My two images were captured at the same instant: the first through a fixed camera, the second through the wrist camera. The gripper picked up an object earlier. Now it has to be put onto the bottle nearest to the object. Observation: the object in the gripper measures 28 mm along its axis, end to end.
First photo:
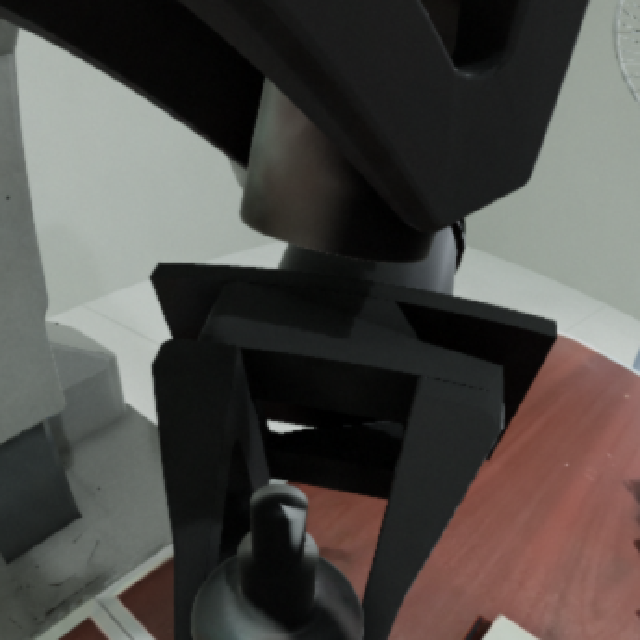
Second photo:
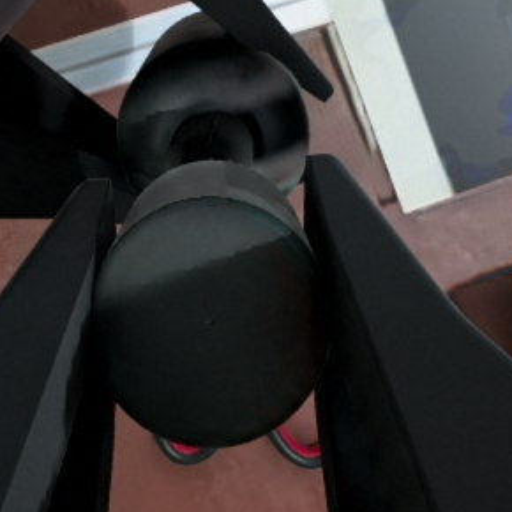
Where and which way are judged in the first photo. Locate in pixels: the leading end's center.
[334, 233]
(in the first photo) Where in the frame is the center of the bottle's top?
[279, 502]
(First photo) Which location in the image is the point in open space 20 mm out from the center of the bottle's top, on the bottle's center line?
[279, 393]
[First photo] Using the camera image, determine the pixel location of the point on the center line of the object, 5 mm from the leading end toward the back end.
[345, 190]
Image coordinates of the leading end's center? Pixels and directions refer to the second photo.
[212, 255]
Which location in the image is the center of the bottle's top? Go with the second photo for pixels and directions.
[205, 185]
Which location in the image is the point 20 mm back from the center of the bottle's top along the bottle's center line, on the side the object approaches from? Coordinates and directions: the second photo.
[196, 229]
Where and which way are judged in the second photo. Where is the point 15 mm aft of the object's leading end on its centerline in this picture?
[211, 286]
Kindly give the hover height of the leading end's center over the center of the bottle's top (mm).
42.0
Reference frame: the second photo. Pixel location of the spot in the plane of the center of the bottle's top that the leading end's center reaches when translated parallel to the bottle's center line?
[225, 156]
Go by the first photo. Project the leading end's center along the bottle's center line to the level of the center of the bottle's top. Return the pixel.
[314, 506]
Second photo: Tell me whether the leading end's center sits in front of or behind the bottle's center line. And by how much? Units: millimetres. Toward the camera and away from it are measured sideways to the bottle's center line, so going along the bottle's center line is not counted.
5.0 mm in front
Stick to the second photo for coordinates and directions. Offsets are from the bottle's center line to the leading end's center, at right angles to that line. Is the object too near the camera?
Yes
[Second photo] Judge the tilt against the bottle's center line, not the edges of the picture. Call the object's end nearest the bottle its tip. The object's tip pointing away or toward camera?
away
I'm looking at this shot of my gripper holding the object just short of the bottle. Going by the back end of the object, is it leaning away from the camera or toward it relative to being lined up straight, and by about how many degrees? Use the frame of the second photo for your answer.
Toward the camera, 9°
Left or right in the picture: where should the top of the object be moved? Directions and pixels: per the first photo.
Left
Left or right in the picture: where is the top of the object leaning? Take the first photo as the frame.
Right
